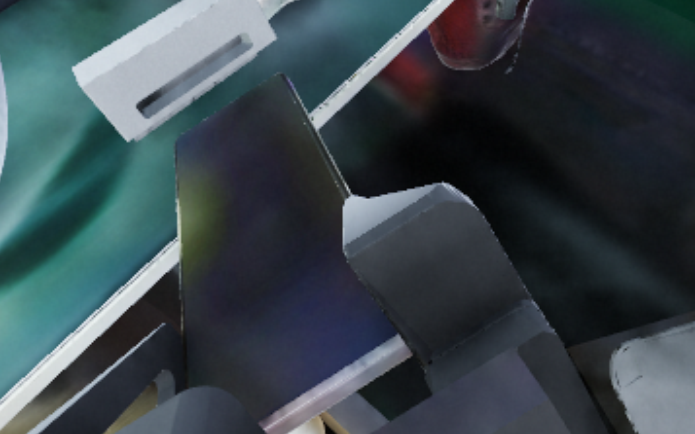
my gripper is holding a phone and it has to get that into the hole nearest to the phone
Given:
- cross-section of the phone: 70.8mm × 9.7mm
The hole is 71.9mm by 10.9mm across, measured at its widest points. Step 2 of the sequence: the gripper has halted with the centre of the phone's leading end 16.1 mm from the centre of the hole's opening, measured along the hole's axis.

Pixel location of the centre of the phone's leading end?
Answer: (231, 109)
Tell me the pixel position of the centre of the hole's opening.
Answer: (197, 73)
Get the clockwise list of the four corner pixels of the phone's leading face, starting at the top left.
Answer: (175, 136), (278, 70), (287, 82), (186, 147)
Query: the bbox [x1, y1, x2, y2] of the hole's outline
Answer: [133, 30, 254, 120]
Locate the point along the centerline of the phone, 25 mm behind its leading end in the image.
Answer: (238, 134)
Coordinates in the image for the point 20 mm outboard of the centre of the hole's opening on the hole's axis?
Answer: (210, 83)
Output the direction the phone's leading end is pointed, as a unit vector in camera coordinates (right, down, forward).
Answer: [-0.30, -0.48, 0.82]
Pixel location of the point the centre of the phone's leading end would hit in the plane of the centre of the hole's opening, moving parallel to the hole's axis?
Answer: (220, 100)
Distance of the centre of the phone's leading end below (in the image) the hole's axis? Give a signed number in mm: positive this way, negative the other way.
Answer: +18.2
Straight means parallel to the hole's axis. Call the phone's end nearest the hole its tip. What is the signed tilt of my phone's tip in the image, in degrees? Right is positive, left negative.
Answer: 16°
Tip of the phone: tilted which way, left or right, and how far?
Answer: 16° to the right
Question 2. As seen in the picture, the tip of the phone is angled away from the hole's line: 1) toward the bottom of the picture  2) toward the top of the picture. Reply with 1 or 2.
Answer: 2
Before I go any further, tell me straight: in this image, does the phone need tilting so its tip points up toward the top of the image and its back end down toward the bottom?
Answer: No
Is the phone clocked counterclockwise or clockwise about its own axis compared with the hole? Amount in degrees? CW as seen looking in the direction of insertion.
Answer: 6 degrees counterclockwise
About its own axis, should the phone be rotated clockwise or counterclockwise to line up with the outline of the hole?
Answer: clockwise
